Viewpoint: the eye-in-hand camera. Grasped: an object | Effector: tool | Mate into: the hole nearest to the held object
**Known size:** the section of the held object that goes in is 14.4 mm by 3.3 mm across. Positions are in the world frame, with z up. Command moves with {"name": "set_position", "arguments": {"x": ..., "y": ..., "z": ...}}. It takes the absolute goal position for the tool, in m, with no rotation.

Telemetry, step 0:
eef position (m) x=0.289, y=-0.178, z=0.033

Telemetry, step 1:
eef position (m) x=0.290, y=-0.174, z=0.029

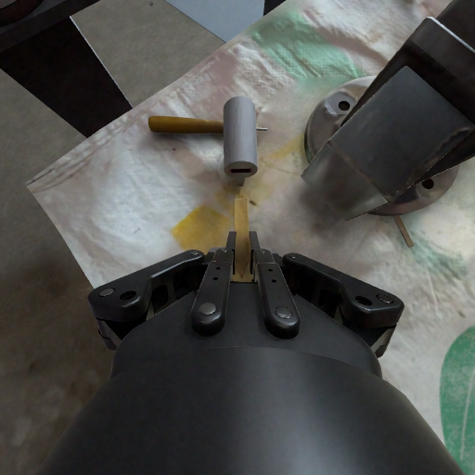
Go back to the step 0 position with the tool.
{"name": "set_position", "arguments": {"x": 0.289, "y": -0.178, "z": 0.033}}
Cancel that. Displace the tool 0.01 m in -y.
{"name": "set_position", "arguments": {"x": 0.290, "y": -0.184, "z": 0.029}}
